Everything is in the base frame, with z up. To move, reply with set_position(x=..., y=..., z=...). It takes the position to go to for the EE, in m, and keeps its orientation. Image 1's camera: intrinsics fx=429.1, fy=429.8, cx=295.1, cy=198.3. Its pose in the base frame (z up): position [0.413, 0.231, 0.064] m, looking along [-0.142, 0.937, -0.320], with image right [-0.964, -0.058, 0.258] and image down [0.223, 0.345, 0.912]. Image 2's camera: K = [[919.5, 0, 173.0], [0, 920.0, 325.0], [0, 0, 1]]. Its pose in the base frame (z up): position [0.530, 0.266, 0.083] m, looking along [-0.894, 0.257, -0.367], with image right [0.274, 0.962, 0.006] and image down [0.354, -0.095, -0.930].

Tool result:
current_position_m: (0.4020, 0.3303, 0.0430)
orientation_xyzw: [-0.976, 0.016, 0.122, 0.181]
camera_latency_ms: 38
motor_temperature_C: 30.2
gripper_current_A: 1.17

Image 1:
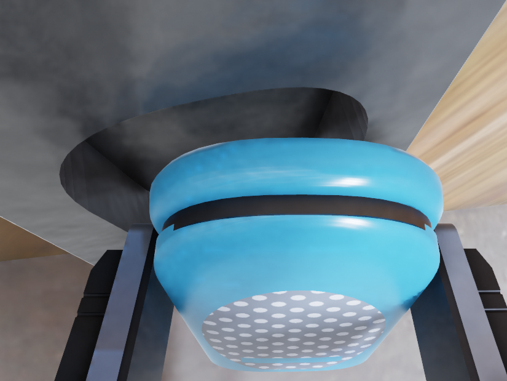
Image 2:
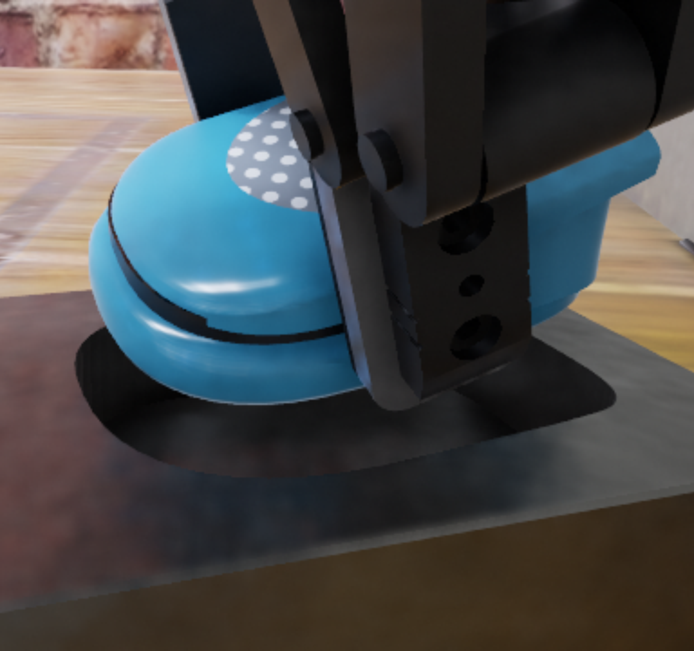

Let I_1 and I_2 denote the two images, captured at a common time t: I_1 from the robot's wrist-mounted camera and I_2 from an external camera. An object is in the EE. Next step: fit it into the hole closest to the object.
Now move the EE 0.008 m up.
set_position(x=0.4020, y=0.3303, z=0.0510)
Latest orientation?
[-0.976, 0.016, 0.122, 0.181]
